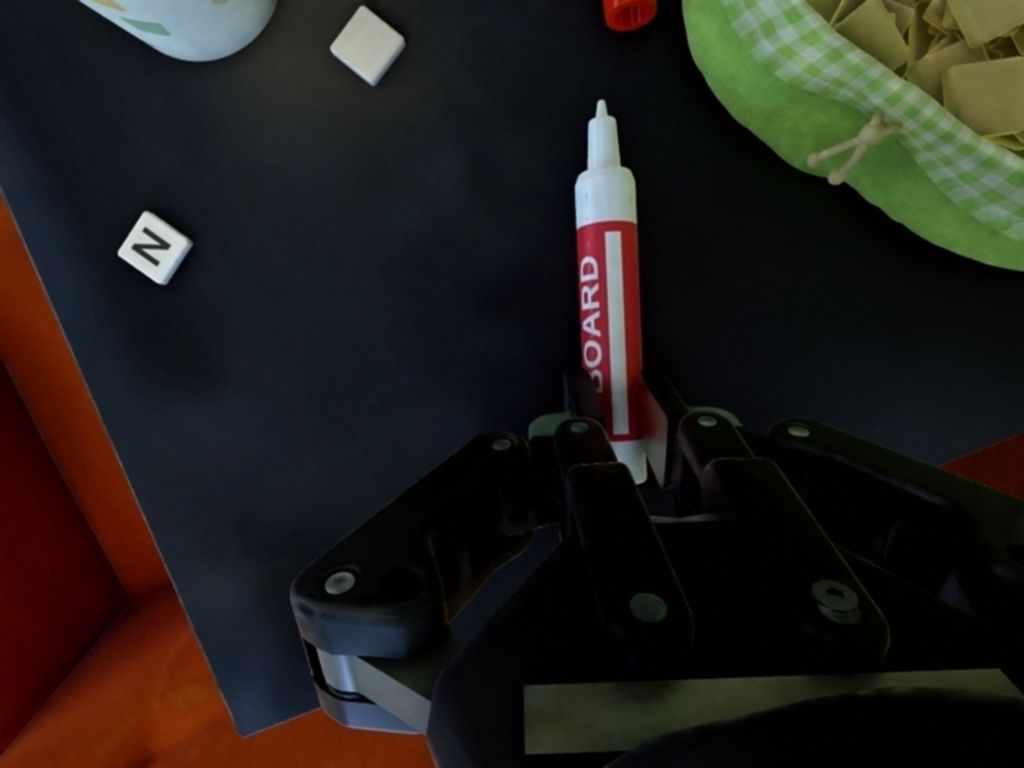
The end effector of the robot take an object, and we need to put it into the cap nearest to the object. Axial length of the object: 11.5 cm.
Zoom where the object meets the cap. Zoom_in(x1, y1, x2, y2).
zoom_in(490, 0, 750, 260)
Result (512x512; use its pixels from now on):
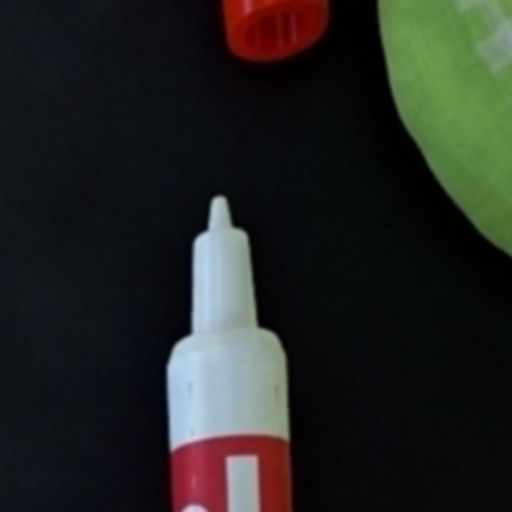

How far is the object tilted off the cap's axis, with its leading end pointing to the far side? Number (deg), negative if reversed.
1.6

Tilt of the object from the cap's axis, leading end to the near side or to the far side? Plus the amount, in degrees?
1.6 deg to the far side

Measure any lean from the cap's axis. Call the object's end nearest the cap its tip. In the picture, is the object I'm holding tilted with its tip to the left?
No

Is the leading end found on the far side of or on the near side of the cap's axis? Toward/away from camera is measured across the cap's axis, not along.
Near side

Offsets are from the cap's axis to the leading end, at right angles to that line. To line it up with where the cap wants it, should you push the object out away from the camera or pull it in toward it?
Push out
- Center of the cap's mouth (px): [277, 32]
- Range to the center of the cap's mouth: 21.7 cm
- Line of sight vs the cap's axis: 60.6 deg
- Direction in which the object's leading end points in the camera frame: [-0.05, -1.00, -0.03]
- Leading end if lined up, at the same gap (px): [291, 231]
